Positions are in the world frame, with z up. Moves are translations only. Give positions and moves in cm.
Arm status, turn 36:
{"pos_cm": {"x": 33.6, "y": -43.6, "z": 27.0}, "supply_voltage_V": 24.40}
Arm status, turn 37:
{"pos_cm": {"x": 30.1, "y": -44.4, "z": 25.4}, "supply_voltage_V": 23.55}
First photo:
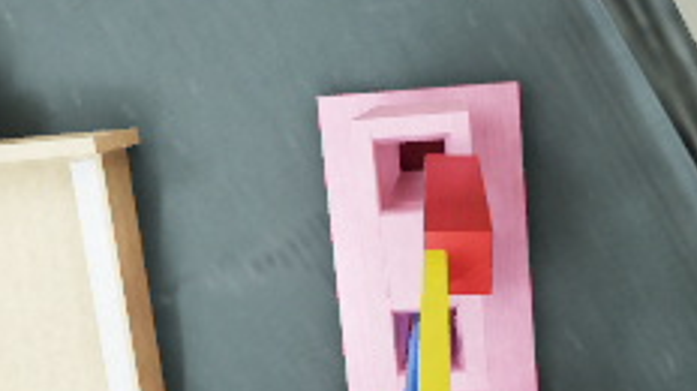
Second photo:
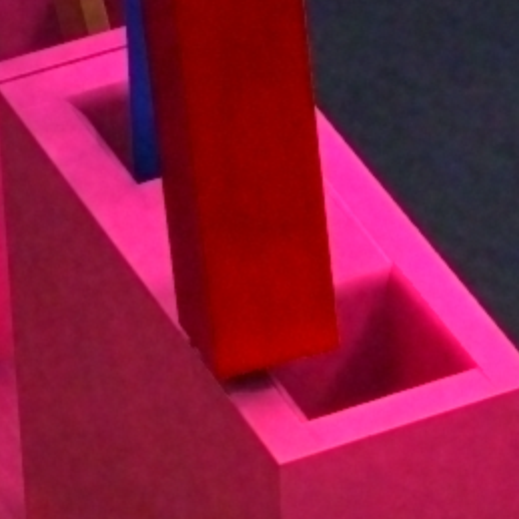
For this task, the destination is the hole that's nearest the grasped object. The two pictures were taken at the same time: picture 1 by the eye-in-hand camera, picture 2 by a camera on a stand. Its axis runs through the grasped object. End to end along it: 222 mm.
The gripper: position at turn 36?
{"x": 33.6, "y": -43.6, "z": 27.0}

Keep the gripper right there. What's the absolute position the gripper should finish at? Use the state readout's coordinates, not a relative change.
{"x": 30.1, "y": -44.4, "z": 25.4}
